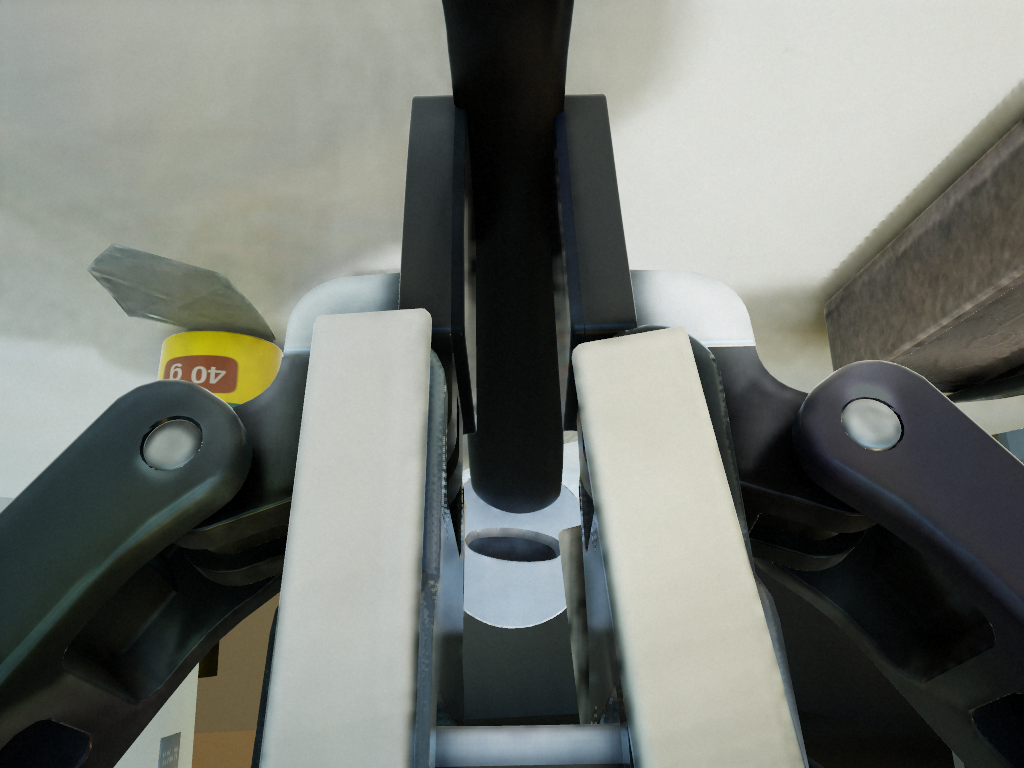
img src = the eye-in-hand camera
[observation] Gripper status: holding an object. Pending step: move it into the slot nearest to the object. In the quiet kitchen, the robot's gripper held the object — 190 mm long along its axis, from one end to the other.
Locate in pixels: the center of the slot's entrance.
[513, 544]

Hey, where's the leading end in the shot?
[515, 509]

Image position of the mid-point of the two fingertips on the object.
[510, 155]

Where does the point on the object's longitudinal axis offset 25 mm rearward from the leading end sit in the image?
[516, 449]

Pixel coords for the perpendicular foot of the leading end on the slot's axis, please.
[515, 538]

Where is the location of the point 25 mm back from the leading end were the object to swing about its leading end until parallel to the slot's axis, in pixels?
[519, 491]

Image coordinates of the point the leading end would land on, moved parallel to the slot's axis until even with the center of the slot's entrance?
[514, 516]

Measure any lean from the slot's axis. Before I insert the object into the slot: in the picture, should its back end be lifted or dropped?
Dropped

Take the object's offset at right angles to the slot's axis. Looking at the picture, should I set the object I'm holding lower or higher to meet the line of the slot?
lower

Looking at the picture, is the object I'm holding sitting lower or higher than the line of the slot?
higher

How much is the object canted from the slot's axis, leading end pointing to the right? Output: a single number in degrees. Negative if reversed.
1.1
